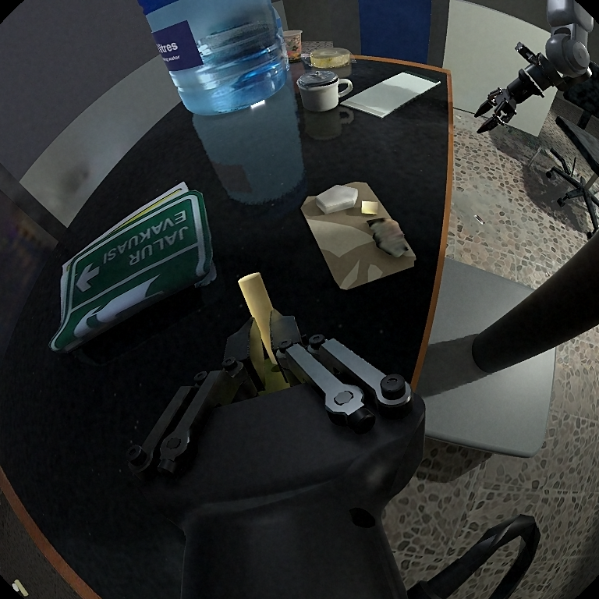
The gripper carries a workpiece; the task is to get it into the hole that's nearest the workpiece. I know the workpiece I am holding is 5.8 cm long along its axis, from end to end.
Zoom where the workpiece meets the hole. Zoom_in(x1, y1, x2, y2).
zoom_in(230, 280, 360, 410)
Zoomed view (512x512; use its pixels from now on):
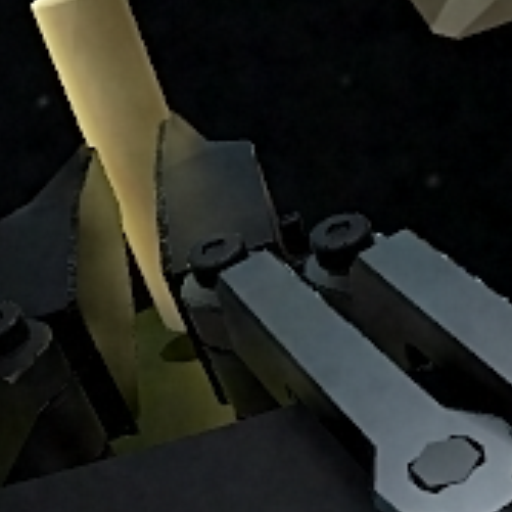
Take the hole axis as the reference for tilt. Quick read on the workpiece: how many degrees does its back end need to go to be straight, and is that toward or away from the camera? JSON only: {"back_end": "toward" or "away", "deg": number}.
{"back_end": "away", "deg": 12.9}
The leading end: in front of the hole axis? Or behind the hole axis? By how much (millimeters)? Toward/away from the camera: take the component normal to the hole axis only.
in front, 3.3 mm
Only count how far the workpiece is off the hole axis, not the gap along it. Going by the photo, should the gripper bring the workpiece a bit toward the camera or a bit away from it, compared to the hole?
A bit away from the camera, 3.3 mm.
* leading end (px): (201, 307)
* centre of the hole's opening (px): (212, 337)
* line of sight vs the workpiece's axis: 60.9°
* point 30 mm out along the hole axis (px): (151, 176)
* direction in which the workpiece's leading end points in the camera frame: [0.31, 0.89, 0.33]
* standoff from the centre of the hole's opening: 6.8 mm
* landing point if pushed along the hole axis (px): (214, 342)
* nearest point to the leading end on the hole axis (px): (198, 302)
